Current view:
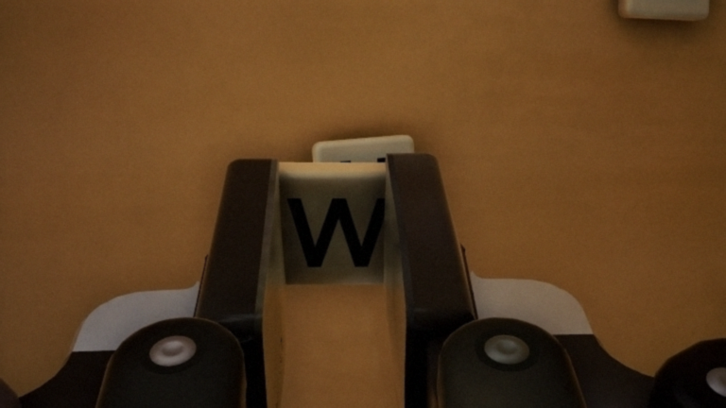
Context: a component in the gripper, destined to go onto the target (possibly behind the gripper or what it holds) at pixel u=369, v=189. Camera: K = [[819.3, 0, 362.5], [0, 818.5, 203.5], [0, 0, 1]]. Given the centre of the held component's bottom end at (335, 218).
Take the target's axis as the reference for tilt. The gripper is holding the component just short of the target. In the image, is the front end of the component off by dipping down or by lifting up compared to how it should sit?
up
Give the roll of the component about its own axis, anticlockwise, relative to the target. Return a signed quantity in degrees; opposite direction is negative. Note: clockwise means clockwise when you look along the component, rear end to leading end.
-2
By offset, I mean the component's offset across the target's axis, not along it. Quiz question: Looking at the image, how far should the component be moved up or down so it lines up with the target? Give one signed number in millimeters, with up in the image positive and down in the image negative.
+1.4 mm
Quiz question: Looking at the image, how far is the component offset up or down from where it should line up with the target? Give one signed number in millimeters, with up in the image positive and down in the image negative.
-1.4 mm
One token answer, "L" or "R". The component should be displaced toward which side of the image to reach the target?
R
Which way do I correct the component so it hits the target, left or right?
right
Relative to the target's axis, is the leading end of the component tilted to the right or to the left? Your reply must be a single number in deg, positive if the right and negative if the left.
10
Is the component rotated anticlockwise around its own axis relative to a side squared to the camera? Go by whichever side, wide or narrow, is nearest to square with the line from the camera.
no
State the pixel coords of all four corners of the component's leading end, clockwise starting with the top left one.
(269, 159), (403, 160), (396, 271), (272, 272)
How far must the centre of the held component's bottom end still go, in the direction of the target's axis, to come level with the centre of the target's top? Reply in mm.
28.4 mm
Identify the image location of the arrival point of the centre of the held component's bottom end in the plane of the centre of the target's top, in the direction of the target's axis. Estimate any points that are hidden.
(301, 199)
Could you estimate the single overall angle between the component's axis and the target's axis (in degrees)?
25°
